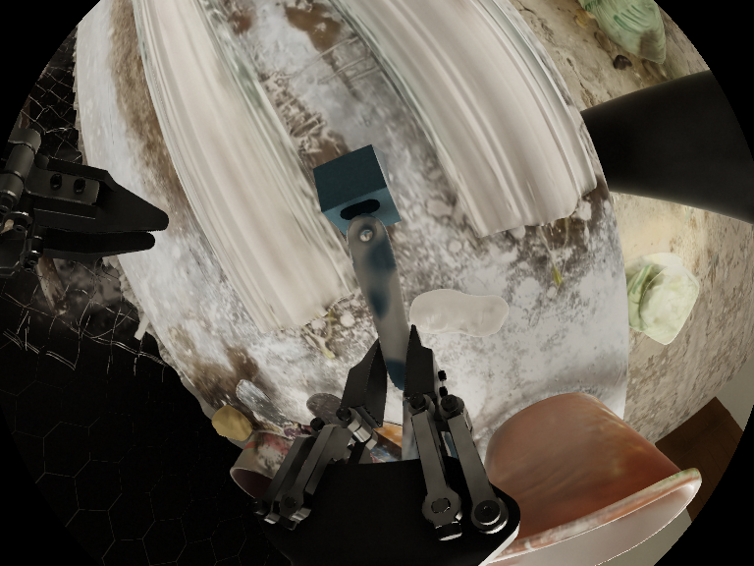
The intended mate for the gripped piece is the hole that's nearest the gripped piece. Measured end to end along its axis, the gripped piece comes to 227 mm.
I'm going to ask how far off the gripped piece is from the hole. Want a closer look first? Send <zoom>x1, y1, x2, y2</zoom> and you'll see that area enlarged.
<zoom>260, 150, 500, 390</zoom>
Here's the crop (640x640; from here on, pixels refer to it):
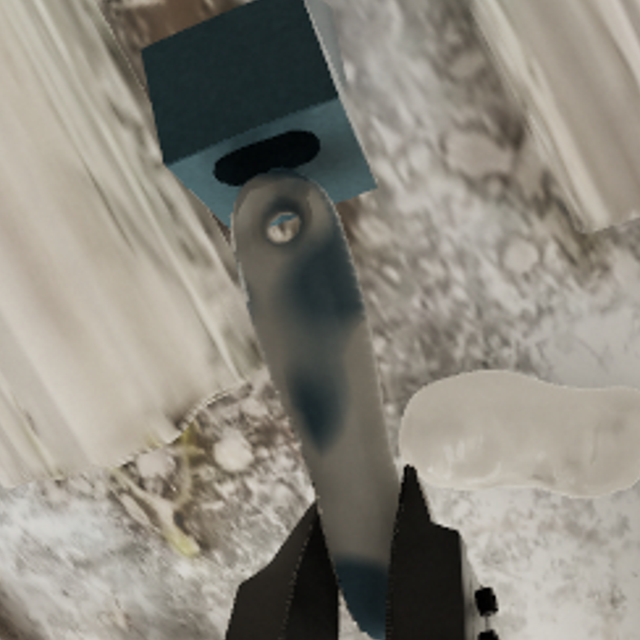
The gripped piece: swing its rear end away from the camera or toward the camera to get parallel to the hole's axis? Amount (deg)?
Toward, 4 degrees
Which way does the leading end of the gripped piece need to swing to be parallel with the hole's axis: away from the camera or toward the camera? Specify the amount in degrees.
Away, 4 degrees
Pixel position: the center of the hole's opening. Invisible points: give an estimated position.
[266, 158]
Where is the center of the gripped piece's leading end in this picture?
[268, 174]
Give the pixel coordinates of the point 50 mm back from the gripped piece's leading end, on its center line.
[329, 377]
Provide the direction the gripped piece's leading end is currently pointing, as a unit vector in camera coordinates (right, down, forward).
[-0.28, -0.94, 0.18]
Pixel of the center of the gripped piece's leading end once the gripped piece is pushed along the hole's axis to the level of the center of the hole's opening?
[265, 164]
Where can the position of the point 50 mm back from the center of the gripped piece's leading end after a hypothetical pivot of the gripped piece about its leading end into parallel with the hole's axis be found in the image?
[325, 375]
